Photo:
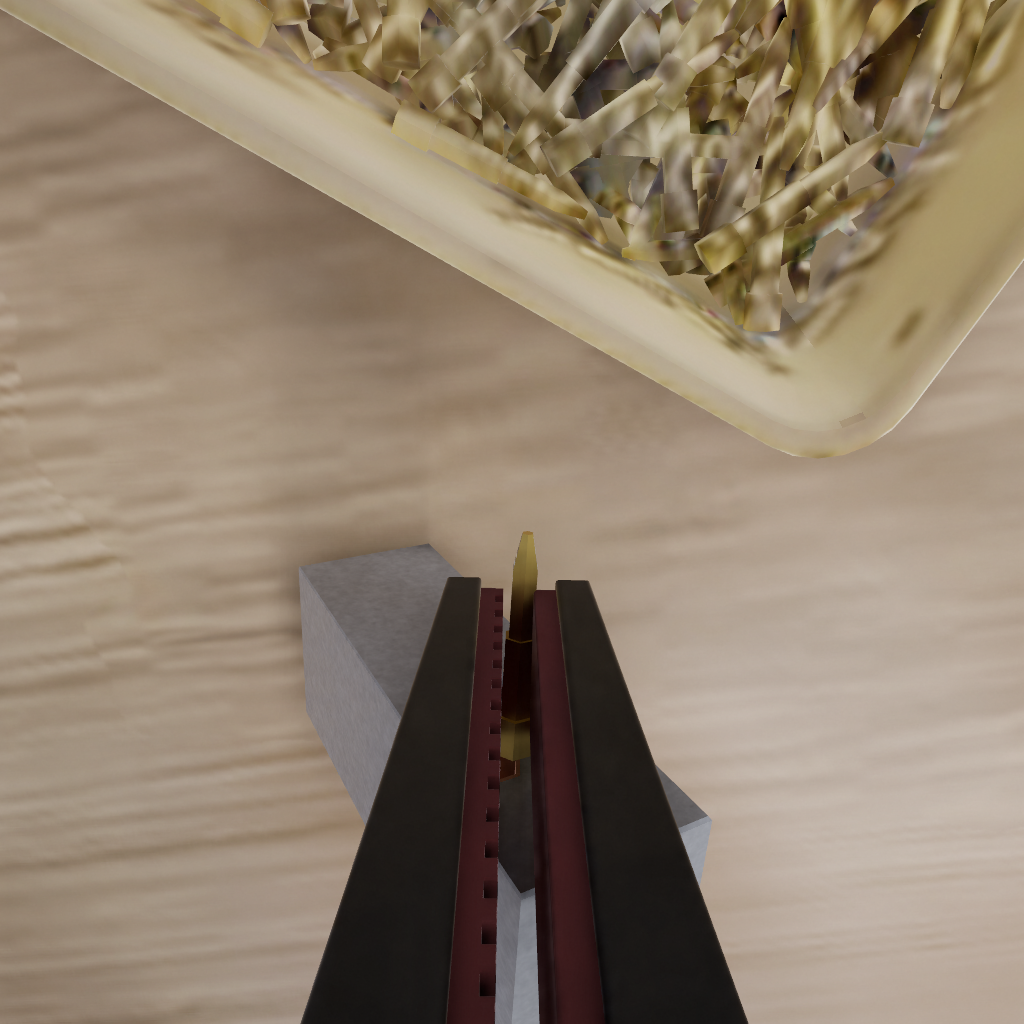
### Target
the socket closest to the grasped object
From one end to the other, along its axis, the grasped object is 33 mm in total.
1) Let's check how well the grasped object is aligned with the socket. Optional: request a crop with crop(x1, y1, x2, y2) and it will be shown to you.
crop(310, 540, 650, 880)
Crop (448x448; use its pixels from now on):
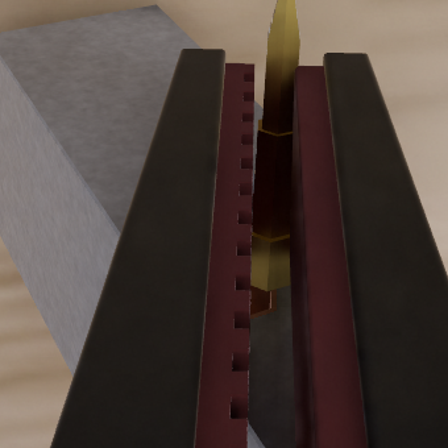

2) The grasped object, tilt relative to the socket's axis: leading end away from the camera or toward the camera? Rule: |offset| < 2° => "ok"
Toward
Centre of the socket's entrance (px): (242, 295)
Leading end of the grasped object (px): (267, 274)
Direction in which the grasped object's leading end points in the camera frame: [-0.06, 0.95, 0.30]
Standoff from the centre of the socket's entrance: 2.7 mm
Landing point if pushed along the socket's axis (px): (266, 295)
